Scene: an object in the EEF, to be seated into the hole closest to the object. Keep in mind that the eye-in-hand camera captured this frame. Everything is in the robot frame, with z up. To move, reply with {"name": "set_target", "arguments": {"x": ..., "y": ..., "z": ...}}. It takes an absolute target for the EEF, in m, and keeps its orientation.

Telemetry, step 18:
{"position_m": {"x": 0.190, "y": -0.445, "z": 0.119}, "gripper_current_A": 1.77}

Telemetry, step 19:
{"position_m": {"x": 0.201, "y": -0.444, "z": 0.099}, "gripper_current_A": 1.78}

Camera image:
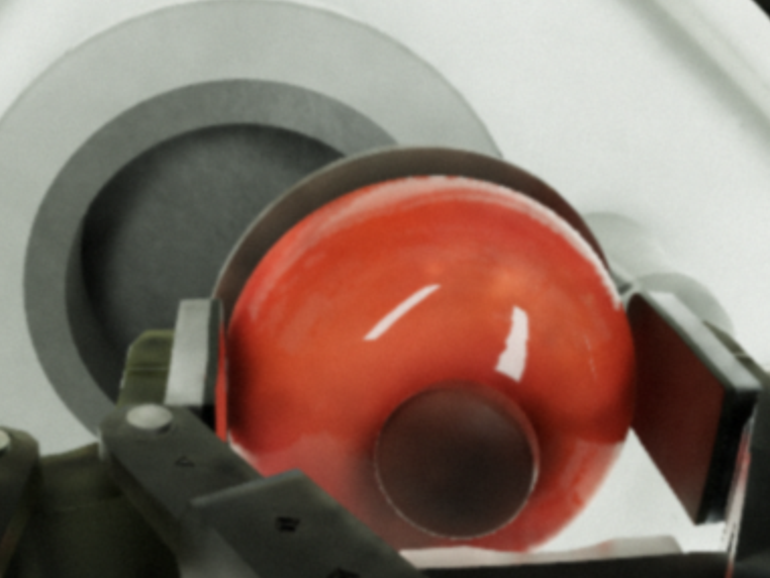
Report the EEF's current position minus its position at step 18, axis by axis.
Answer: {"x": 0.011, "y": 0.001, "z": -0.020}
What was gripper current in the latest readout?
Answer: 1.78 A
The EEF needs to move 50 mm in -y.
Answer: {"name": "set_target", "arguments": {"x": 0.201, "y": -0.494, "z": 0.099}}
